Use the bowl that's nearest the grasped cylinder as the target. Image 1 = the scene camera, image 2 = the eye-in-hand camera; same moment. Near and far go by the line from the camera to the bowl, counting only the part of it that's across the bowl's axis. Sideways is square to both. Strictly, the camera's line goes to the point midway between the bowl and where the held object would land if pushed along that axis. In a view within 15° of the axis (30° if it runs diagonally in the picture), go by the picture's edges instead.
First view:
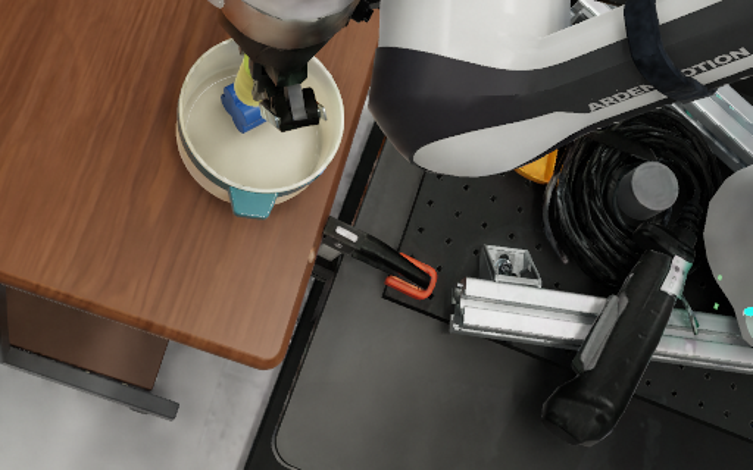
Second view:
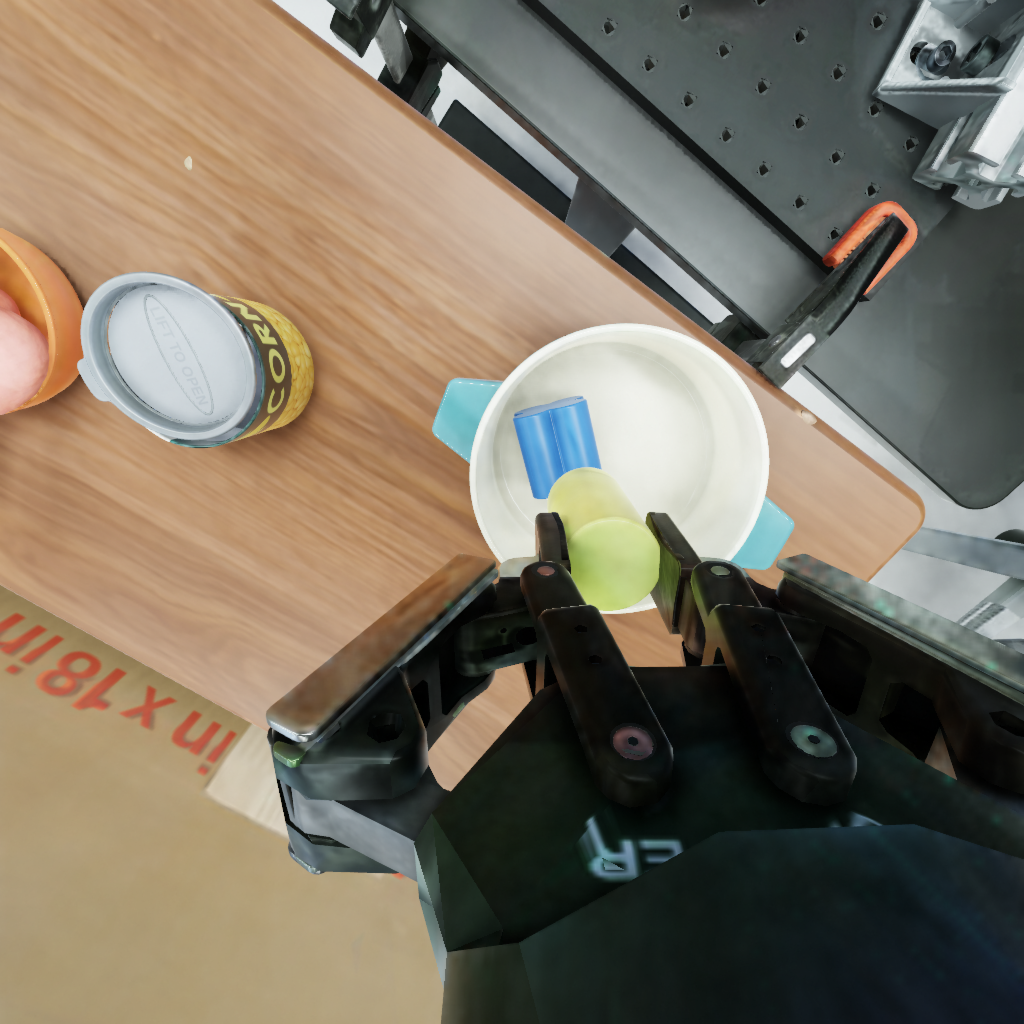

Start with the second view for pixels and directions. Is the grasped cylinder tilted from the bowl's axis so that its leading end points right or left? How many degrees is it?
Left, 1.0 deg

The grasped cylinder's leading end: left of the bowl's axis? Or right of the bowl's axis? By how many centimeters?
Left, 1.56 cm

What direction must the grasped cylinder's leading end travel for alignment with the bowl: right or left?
Right

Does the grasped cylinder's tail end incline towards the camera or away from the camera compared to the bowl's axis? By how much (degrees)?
Away, 2.8 deg

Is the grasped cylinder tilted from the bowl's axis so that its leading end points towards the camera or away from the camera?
Towards

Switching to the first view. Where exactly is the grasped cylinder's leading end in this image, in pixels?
(254, 87)

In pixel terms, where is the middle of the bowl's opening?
(263, 112)

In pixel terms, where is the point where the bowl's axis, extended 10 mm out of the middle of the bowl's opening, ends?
(265, 107)

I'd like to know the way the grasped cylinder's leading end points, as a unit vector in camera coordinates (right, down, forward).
[-0.22, 0.20, 0.96]

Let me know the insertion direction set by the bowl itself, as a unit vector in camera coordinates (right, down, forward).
[-0.24, 0.24, 0.94]

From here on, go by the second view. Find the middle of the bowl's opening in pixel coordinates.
(617, 481)

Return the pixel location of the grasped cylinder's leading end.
(585, 503)

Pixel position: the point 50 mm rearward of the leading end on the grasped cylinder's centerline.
(606, 555)

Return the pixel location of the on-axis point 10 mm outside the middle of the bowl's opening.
(621, 487)

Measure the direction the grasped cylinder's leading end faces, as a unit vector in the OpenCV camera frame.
[0.00, -0.33, 0.94]

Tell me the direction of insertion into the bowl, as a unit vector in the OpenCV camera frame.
[0.04, -0.30, 0.95]

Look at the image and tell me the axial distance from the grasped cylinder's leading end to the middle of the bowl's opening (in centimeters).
1.68 cm

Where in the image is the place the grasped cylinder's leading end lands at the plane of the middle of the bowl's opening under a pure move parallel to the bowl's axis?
(581, 492)

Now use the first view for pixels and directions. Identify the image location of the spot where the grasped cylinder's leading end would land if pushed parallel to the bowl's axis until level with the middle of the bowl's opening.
(250, 95)
